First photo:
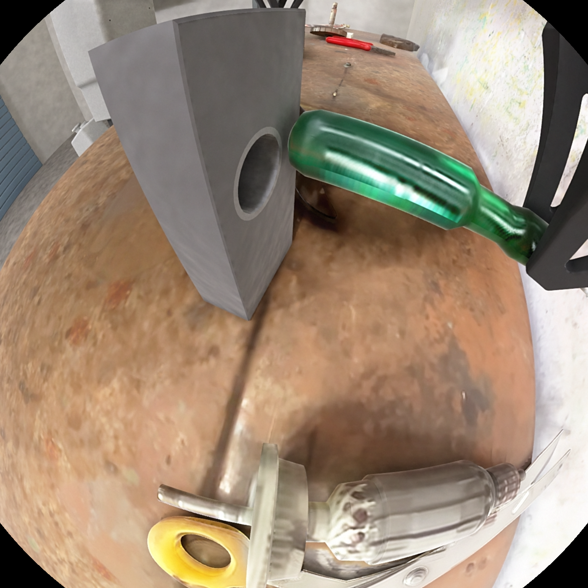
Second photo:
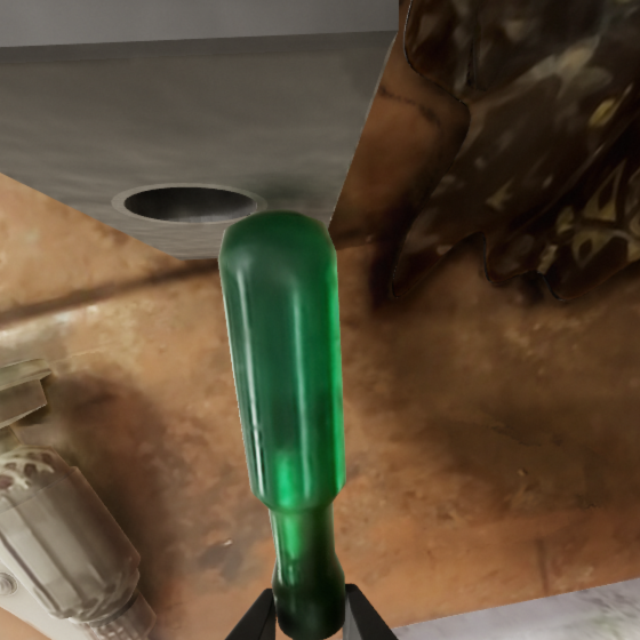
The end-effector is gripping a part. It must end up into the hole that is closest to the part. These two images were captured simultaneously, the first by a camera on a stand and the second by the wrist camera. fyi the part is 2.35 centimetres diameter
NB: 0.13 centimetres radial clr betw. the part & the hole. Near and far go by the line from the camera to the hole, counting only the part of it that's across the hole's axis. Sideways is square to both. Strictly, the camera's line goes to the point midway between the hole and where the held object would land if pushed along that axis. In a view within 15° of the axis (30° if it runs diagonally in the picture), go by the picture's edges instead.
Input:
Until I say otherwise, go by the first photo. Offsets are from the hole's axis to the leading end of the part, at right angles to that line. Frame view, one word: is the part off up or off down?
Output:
up

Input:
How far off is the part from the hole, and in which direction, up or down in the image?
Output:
14 mm up

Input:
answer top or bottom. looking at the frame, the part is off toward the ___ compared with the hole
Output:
top

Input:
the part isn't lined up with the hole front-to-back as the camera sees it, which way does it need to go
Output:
forward, toward the camera

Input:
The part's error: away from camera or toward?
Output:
Away from the camera.
